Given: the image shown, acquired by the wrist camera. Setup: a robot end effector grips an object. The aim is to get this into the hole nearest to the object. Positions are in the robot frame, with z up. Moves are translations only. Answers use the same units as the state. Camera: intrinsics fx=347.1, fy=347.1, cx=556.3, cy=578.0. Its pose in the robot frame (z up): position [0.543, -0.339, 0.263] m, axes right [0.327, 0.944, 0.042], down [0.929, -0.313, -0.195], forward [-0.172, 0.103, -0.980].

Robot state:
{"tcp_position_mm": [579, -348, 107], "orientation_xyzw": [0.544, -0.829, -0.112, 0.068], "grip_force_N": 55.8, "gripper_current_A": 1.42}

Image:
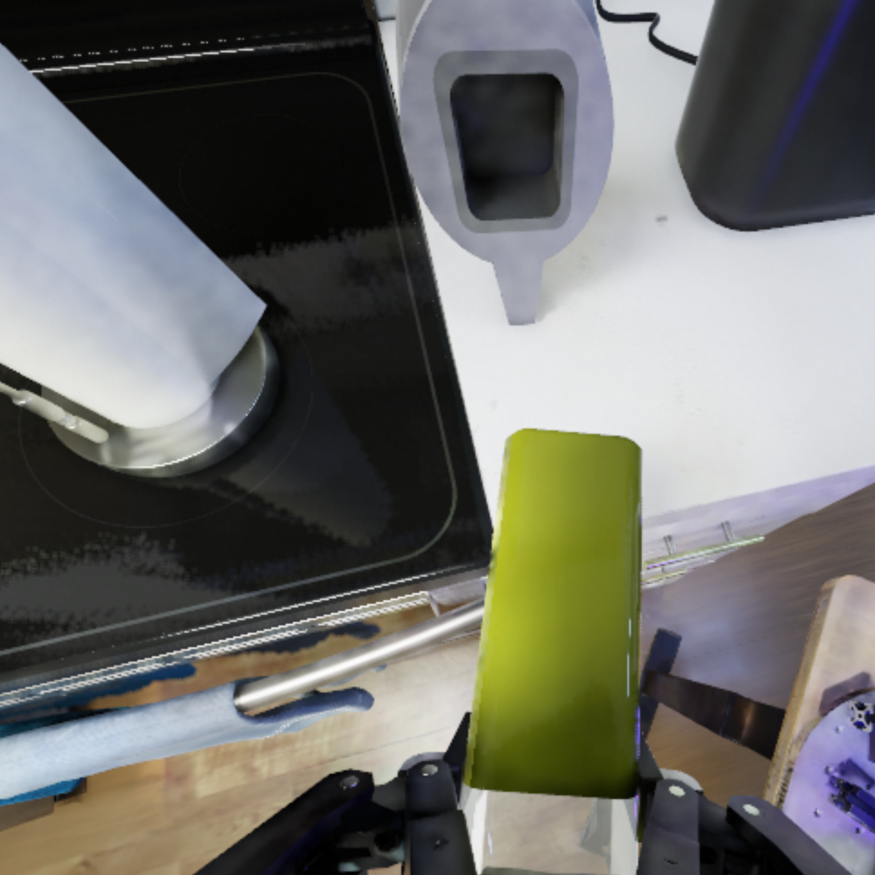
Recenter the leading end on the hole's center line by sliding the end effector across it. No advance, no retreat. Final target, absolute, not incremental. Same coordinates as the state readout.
[577, -356, 103]

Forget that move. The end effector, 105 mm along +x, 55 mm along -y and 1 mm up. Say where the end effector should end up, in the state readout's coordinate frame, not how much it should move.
[684, -403, 108]

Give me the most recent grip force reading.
55.8 N
